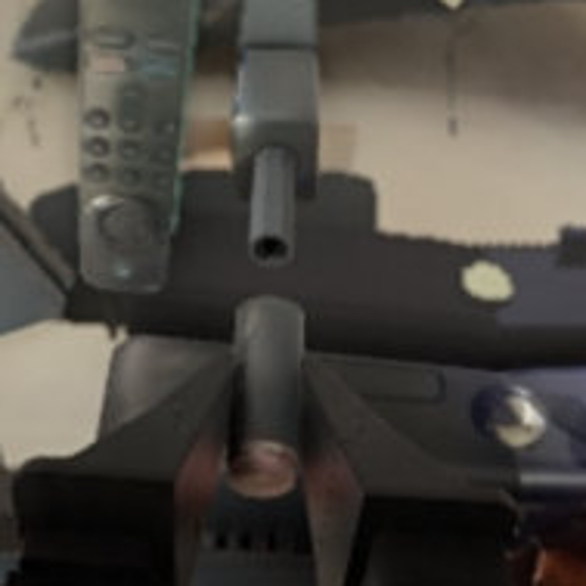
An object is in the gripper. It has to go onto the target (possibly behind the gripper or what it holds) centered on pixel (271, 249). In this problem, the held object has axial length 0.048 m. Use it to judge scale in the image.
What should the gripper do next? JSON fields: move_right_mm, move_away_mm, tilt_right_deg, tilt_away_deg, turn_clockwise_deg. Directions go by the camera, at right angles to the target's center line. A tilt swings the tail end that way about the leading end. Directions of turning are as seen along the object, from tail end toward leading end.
{"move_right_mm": -0.5, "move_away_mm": -1.7, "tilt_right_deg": 1, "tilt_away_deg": -7, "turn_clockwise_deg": 0}
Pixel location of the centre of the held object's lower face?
(270,316)
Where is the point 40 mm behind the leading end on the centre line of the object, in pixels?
(262,456)
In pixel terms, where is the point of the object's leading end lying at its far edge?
(269,335)
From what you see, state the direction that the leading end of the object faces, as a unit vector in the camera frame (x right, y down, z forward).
[0.06, -0.87, 0.49]
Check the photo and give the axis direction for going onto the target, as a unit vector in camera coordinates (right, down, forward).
[0.05, -0.81, 0.59]
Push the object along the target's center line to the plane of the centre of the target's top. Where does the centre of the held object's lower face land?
(272,254)
